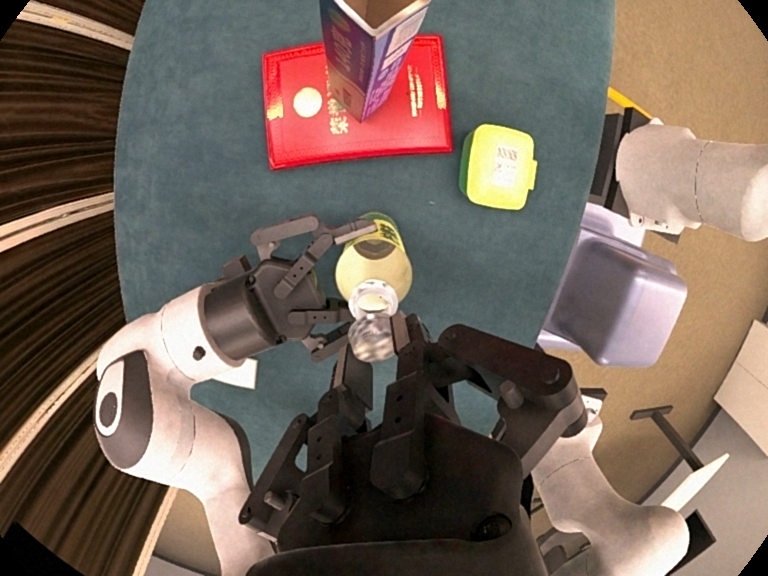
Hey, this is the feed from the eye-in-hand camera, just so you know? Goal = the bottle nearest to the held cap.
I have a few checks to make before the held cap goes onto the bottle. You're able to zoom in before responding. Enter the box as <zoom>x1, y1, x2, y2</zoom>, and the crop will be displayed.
<zoom>290, 230, 410, 350</zoom>
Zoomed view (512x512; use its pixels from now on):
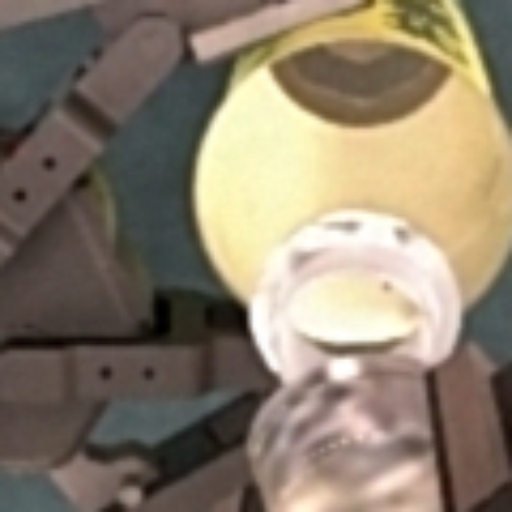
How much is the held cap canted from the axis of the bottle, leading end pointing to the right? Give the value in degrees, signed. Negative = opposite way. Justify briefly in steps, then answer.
Leading end at (354, 428)
10 mm back along its center line: (373, 487)
If it were straight, that would be at (355, 469)
The difference has a component of 18.2 px to the right
At about 8.09 px/mm, that's 18.2 / 8.09 = 2.2 mm
Its back end leans asin(2.2 / 10) = 13° that way, so its leading end points to the left
Answer: -13
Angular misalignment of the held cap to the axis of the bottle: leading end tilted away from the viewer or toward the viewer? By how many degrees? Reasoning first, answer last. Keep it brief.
Leading end at (354, 428)
10 mm back along its center line: (373, 487)
If it were straight, that would be at (355, 469)
The difference has a component of 21.5 px away from the viewer
At about 6.79 px/mm, that's 21.5 / 6.79 = 3.2 mm
Its back end leans asin(3.2 / 10) = 19° that way, so its leading end points toward the viewer
Answer: toward, 19°
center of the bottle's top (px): (356, 346)
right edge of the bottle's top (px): (442, 344)
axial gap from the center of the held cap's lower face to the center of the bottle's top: 24.0 mm
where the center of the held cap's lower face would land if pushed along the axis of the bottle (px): (353, 345)
